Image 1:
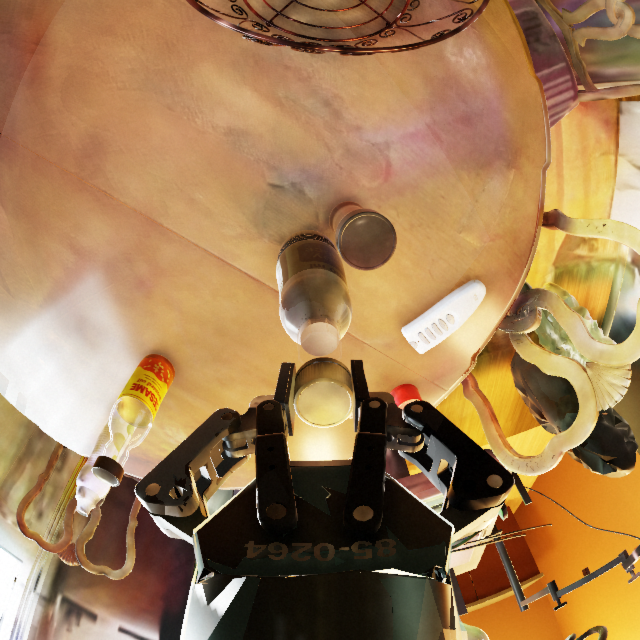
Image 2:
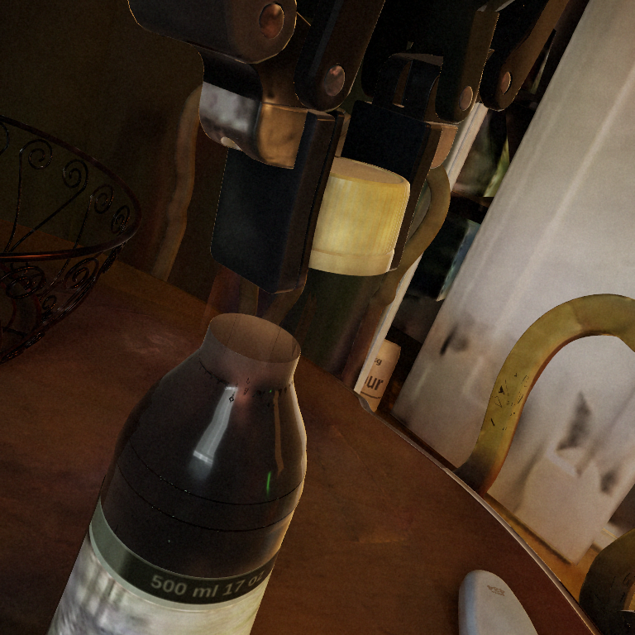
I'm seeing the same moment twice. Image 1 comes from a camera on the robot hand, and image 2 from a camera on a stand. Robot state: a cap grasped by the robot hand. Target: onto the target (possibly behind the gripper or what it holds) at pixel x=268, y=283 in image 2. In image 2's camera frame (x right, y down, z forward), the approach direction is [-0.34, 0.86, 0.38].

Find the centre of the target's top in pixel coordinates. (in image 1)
(319, 351)
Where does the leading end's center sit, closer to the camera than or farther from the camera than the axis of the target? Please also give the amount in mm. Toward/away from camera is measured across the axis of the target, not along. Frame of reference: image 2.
closer, 7 mm
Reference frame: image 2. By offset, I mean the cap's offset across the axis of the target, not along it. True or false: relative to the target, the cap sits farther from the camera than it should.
False
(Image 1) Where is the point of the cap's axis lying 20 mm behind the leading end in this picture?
(324, 404)
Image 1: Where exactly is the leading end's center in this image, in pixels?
(323, 383)
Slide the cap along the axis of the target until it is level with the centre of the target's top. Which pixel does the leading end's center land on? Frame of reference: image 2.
(300, 306)
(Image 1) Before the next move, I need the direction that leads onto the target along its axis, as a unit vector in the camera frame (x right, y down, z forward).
[-0.07, -0.46, 0.88]
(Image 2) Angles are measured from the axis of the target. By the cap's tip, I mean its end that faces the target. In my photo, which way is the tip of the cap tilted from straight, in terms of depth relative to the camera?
Toward the camera
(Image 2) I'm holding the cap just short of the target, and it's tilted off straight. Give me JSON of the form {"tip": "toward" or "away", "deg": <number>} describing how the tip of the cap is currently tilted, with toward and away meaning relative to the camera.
{"tip": "toward", "deg": 2}
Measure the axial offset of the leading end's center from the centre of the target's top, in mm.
15 mm
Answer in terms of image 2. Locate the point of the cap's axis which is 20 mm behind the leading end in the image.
(341, 165)
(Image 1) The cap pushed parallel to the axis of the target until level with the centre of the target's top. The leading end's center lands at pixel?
(321, 367)
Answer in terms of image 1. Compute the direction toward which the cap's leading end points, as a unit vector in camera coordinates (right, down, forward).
[-0.01, -0.36, 0.93]
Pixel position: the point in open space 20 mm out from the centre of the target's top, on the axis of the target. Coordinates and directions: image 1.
(322, 372)
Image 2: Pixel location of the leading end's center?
(321, 249)
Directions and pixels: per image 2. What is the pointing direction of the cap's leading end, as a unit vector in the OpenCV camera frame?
[-0.22, 0.91, 0.36]
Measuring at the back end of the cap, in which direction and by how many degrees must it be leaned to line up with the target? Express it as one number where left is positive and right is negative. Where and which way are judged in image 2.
-7°
